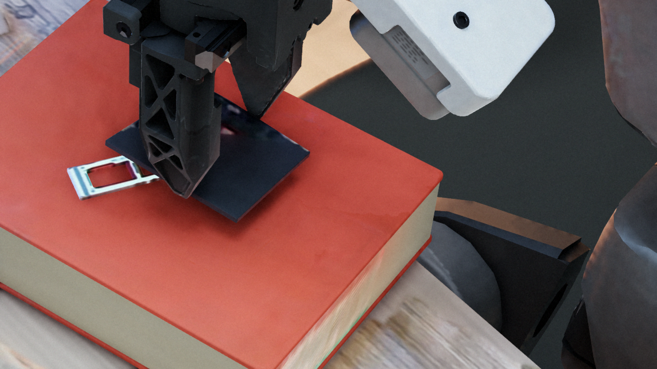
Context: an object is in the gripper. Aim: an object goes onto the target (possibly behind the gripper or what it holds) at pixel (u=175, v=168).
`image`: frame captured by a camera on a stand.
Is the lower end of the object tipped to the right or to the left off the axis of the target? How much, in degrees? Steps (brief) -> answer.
Lower end at [208, 150]
10 mm back along its center line: [211, 132]
If it were straight, that would be at [208, 131]
The difference has a component of 2.7 px to the right
At about 2.82 px/mm, that's 2.7 / 2.82 = 1.0 mm
Its tail end leans asin(1.0 / 10) = 6° that way, so its lower end points to the left
=> Left, 6°

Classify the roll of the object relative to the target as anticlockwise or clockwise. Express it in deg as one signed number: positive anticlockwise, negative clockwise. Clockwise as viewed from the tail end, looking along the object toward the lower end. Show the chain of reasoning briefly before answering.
Across its lower end, its midline runs from [143, 108] to [273, 193]
Matched to the target, that would run from [142, 109] to [274, 192]
So it's rolled about 1° clockwise
=> -1

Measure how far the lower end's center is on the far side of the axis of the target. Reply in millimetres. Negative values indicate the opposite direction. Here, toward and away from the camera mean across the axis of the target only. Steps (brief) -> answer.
Lower end at [208, 150], target at [175, 168]
Gap along the axis ≈ 14.9 mm
Pushed straight on, it lands at [206, 178]
Its miss has a component of 8.8 px nearer to the camera
Scale that way ≈ 2.02 px/mm
Offset = 8.8 / 2.02 = 4.4 mm
=> -4.4

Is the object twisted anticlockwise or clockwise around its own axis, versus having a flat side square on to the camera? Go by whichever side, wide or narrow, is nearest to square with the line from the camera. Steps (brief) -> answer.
Across its lower end, its midline runs from [143, 108] to [273, 193]
Square to the camera, that would run from [128, 134] to [287, 166]
So it's rolled about 28° clockwise
=> Clockwise

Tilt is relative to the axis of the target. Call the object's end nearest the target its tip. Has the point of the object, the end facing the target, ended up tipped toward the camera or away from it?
Away from it

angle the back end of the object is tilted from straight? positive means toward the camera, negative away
+4°

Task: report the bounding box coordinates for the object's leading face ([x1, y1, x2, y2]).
[105, 73, 309, 231]

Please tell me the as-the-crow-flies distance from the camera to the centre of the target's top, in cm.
70.9 cm

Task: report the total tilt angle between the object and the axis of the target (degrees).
7°
